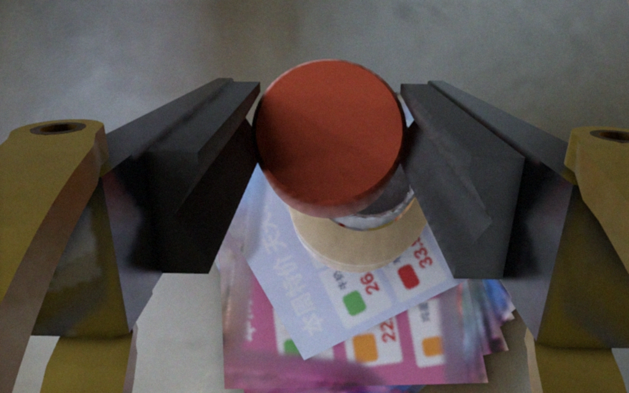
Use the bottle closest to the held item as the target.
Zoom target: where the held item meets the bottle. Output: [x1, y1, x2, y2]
[110, 0, 460, 350]
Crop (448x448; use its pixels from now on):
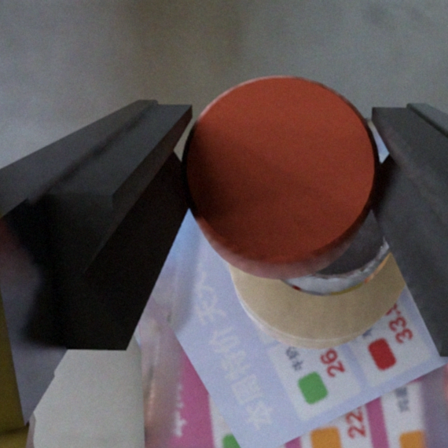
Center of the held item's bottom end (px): [280, 194]
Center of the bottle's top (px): [328, 210]
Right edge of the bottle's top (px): [403, 219]
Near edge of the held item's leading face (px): [268, 279]
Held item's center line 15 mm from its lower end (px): [280, 172]
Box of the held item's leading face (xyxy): [194, 113, 366, 279]
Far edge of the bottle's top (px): [337, 140]
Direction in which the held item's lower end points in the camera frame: [0.03, 0.20, 0.98]
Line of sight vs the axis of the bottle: 16°
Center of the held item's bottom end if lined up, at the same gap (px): [331, 200]
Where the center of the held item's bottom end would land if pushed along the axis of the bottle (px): [280, 204]

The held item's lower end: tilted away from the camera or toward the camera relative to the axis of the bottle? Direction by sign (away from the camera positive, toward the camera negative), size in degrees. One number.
0
